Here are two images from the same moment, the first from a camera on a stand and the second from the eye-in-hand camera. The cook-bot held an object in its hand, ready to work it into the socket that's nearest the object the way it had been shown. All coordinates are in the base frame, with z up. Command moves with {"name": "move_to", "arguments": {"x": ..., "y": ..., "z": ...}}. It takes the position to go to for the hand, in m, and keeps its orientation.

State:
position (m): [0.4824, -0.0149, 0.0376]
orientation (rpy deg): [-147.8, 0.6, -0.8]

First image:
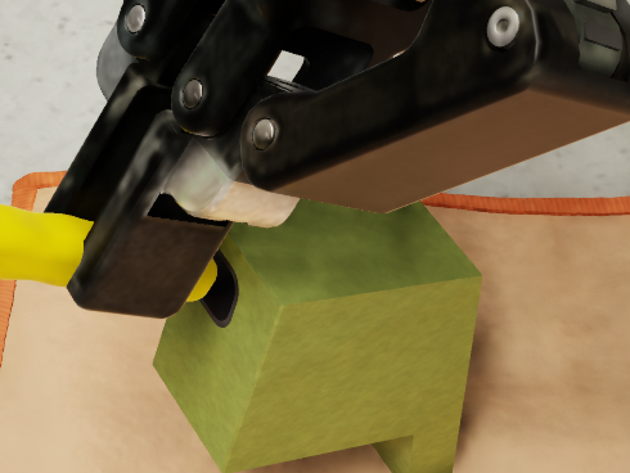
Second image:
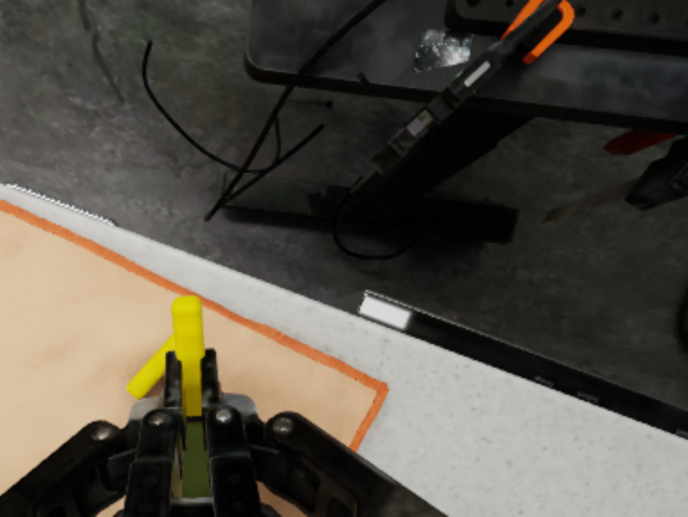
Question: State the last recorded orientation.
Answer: [-147.8, 0.6, -0.8]
